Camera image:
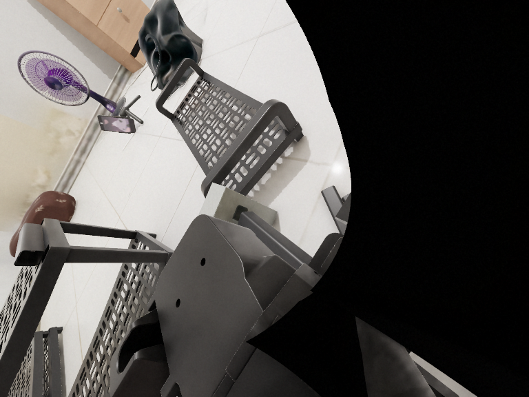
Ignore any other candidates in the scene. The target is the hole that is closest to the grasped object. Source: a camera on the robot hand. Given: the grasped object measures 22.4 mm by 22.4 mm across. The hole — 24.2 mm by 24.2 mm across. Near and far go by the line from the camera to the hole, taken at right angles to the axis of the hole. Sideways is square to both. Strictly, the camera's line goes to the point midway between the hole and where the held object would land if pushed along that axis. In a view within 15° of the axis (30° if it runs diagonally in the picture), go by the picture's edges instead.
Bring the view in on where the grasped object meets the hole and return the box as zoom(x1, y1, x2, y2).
zoom(200, 170, 300, 270)
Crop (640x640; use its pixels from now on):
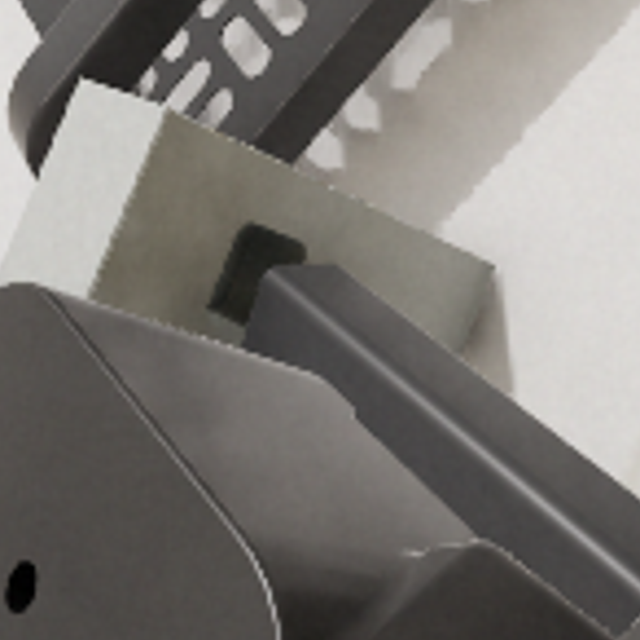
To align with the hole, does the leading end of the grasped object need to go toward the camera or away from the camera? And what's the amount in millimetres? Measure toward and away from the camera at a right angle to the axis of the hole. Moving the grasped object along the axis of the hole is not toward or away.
Away, 2.3 mm
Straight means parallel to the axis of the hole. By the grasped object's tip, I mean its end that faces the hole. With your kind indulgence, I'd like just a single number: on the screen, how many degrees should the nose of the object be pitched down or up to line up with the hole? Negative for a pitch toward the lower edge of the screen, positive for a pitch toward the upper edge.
-11.4°
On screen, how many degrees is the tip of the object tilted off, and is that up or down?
11.4°, up
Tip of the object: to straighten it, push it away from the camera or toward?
Toward
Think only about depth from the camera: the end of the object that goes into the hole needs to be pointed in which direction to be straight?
Toward the camera
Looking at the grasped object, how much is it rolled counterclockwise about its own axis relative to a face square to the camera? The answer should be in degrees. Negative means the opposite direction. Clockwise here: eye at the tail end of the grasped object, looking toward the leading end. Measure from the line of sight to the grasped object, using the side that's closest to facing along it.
+32.8
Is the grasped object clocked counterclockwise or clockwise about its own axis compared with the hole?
Counterclockwise
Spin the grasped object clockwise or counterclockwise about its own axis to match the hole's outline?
Clockwise
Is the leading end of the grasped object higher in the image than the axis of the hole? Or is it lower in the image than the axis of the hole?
Lower
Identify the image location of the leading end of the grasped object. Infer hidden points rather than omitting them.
(291, 308)
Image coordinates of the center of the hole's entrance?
(258, 281)
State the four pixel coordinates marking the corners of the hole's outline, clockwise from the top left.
(243, 217), (310, 244), (271, 340), (201, 320)
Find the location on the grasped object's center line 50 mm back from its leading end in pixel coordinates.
(440, 436)
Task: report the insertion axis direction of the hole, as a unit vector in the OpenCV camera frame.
[-0.76, -0.25, 0.61]
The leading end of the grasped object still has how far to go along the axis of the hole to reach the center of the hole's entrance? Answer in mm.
14.5 mm
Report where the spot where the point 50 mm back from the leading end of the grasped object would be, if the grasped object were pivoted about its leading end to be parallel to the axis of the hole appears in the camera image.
(471, 391)
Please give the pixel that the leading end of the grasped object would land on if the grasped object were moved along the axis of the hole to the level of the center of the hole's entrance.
(247, 287)
